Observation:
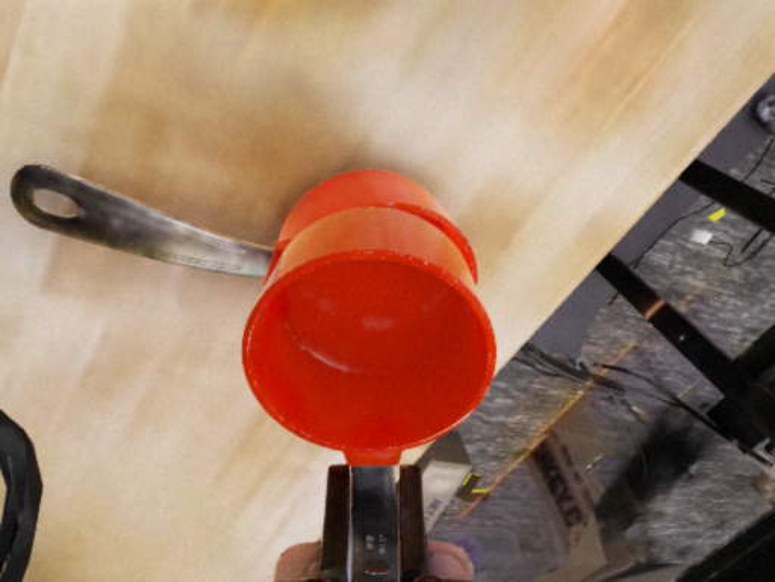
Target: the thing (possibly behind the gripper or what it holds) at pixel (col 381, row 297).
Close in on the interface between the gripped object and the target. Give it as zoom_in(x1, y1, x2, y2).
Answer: zoom_in(80, 0, 490, 410)
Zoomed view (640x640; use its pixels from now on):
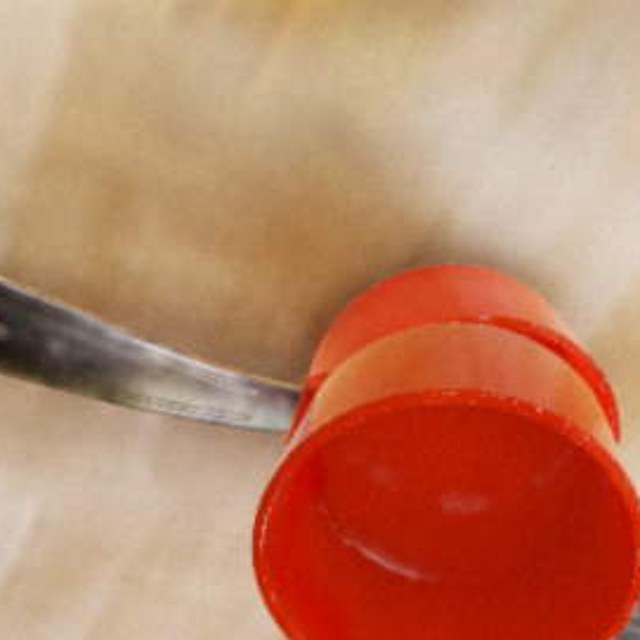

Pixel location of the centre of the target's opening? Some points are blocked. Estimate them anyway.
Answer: [470, 462]

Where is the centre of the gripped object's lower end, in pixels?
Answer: [456, 465]

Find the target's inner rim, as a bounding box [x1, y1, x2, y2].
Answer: [318, 326, 611, 574]

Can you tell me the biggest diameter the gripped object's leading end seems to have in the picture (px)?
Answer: 308 px

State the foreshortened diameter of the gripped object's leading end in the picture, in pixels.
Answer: 265 px

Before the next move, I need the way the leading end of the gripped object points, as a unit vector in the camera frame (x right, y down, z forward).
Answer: [-0.01, -0.49, 0.87]

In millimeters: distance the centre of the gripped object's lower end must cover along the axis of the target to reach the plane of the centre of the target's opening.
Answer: 24 mm

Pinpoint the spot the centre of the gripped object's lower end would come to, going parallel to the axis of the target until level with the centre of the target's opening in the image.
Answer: [436, 404]

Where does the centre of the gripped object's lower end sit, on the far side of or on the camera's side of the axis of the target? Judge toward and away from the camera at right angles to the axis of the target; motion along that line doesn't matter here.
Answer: Camera's side

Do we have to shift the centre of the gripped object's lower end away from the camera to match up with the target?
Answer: Yes

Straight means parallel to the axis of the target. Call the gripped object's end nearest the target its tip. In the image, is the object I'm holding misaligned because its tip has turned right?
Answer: Yes

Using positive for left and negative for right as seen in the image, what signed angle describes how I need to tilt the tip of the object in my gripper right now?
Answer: 10°

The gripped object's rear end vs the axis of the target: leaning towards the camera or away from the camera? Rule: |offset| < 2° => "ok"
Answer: Towards

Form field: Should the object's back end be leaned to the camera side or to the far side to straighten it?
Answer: The back end should be leaned 8° to the far side.
